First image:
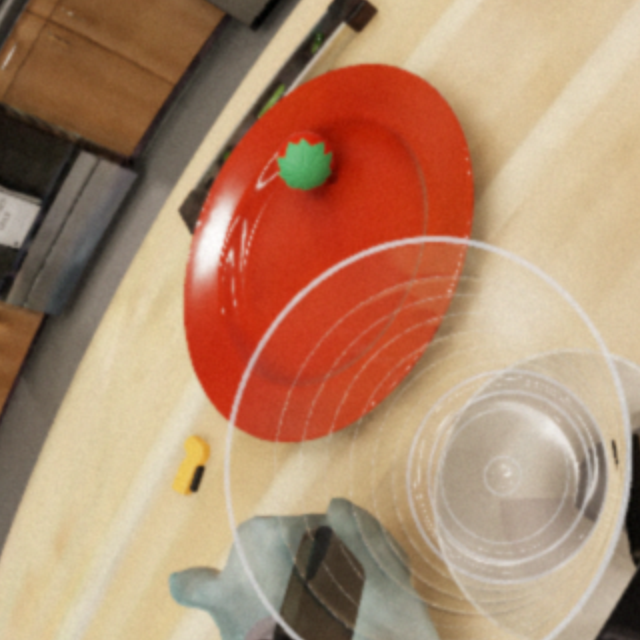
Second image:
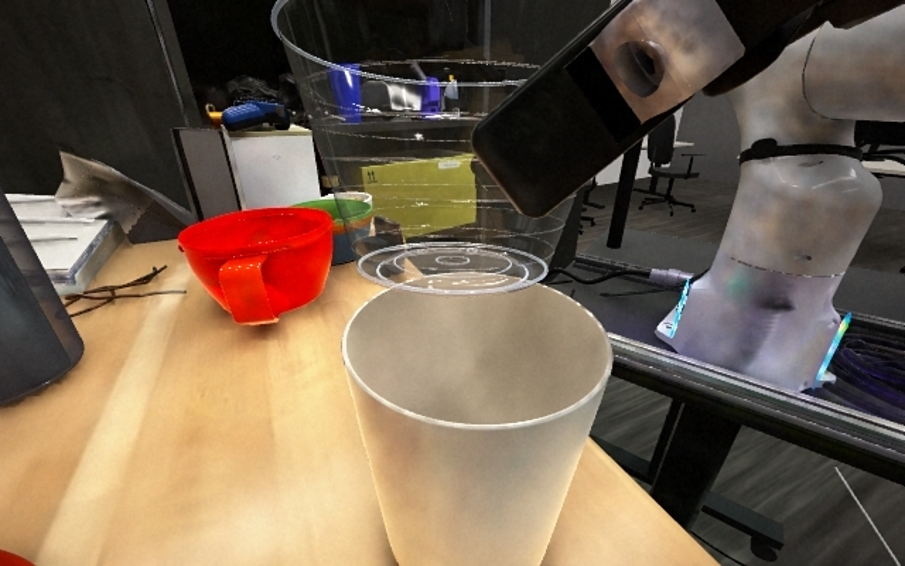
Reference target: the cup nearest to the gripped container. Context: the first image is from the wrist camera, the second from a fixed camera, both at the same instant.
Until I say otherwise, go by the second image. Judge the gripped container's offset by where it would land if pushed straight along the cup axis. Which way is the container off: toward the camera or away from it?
Toward the camera, 3.7 mm.

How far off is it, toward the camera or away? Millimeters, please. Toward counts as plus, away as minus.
+3.7 mm

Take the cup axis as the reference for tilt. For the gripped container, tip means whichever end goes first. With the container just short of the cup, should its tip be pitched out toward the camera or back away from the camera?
Back away from the camera

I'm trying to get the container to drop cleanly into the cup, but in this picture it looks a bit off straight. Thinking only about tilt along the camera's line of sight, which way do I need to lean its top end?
Toward the camera

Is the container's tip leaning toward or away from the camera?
It's leaning toward the camera.

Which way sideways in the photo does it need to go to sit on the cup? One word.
right

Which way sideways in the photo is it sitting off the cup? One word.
left
